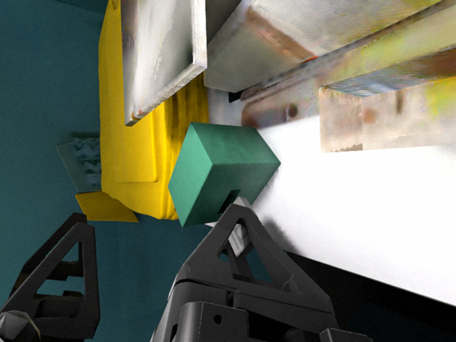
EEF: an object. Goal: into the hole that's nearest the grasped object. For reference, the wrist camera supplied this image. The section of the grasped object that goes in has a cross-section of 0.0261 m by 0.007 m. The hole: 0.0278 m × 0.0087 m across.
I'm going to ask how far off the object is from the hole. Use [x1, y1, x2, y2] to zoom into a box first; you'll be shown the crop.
[170, 160, 270, 260]
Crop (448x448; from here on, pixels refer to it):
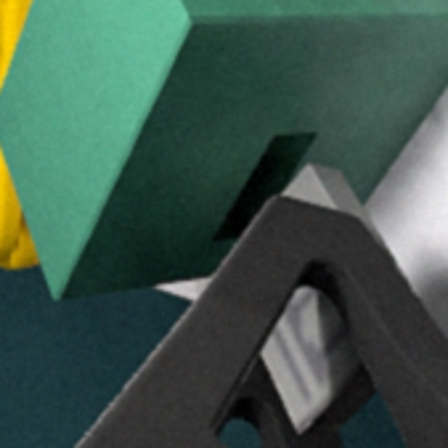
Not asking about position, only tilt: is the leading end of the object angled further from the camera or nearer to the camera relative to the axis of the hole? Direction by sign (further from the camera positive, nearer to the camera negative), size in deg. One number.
6
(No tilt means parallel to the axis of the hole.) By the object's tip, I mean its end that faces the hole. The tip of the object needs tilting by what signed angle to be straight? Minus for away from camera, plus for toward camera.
+6°
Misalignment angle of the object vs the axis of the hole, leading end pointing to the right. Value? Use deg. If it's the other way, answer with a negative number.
0
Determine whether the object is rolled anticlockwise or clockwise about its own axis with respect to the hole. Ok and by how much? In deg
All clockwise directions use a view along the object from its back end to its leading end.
Clockwise, 16°
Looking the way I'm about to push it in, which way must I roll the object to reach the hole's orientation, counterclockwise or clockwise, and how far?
Counterclockwise, 16°.
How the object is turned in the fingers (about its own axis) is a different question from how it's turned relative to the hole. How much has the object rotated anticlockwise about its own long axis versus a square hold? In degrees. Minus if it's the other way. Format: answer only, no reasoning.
-16
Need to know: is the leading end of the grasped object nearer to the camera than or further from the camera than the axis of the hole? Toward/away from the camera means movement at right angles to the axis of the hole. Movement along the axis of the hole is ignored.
Further
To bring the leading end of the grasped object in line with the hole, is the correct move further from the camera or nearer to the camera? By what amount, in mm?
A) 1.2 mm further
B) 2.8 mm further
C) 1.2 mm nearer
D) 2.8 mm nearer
D
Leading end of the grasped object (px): (278, 217)
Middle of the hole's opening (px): (263, 188)
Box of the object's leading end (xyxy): [219, 161, 339, 268]
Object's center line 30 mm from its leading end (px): (355, 371)
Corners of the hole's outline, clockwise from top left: (273, 135), (319, 131), (253, 236), (210, 242)
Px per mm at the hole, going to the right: 6.1
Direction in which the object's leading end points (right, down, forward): [-0.37, -0.66, 0.66]
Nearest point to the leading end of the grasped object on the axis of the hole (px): (273, 210)
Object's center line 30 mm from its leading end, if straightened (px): (359, 377)
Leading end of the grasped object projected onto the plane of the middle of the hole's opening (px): (267, 195)
